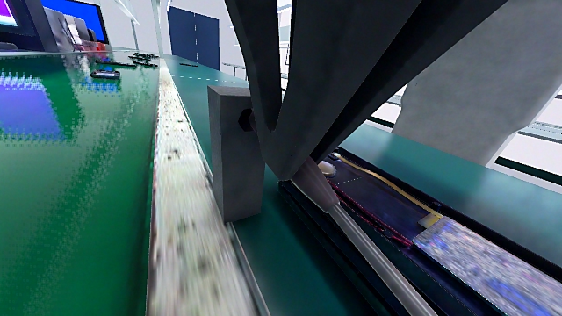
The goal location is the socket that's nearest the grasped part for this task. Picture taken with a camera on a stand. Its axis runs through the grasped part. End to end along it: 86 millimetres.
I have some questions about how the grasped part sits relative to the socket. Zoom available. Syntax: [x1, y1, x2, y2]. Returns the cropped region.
[200, 60, 300, 160]
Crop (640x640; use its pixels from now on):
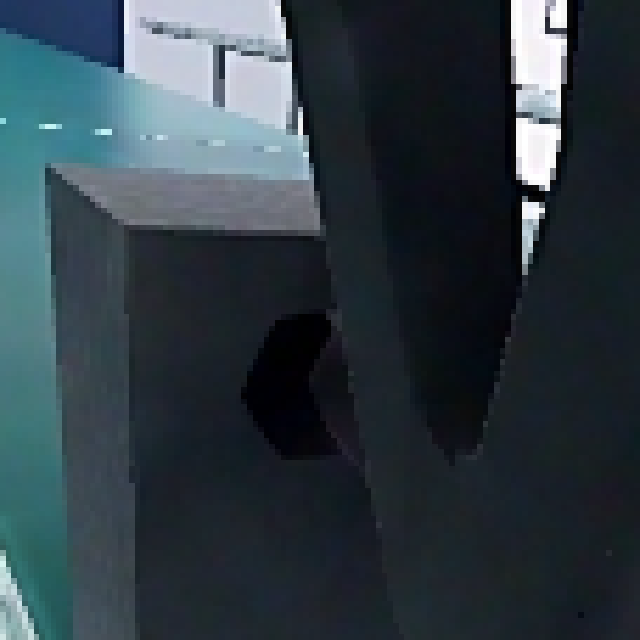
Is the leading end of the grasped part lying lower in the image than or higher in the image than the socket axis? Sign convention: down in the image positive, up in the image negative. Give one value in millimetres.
-1.3
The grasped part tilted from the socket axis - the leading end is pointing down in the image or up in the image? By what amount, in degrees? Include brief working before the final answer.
Leading end at [362, 367]
10 mm back along its center line: [420, 435]
If it were straight, that would be at [423, 410]
The difference has a component of 25.7 px down in the image
At about 14.32 px/mm, that's 25.7 / 14.32 = 1.8 mm
Its tail end leans asin(1.8 / 10) = 10° that way, so its leading end points up in the image
Answer: Up, 10°
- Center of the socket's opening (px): [320, 387]
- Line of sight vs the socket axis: 27°
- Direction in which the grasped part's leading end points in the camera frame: [-0.47, -0.61, 0.64]
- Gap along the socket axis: 1.3 mm
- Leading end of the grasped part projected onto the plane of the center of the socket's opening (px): [355, 362]
